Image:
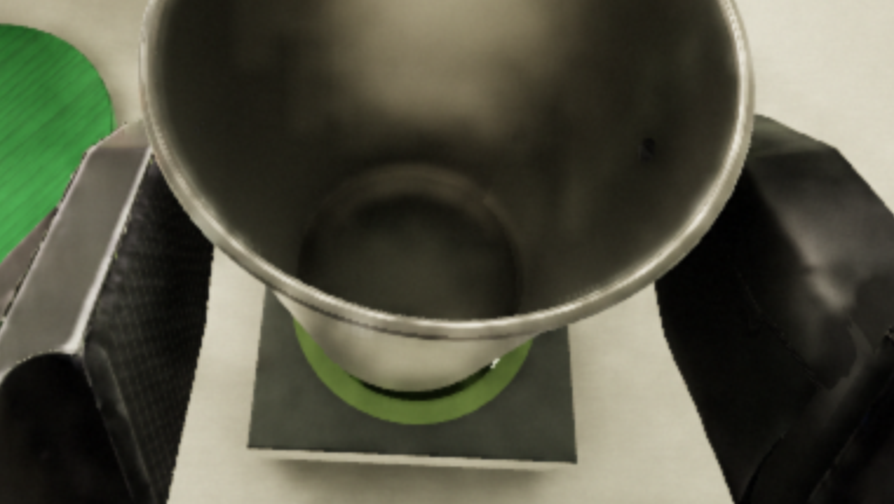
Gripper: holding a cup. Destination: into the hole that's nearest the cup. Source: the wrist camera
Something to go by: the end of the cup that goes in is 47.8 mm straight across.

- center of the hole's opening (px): (414, 294)
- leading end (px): (409, 276)
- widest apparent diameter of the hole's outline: 206 px
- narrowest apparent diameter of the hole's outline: 199 px
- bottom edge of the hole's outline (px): (416, 401)
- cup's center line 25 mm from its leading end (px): (415, 232)
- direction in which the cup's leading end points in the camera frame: [-0.02, 0.45, 0.89]
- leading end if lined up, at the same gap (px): (424, 252)
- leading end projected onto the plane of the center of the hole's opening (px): (401, 314)

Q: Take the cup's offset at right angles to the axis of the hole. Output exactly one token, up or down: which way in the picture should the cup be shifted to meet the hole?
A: up

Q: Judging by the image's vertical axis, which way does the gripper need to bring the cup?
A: Up
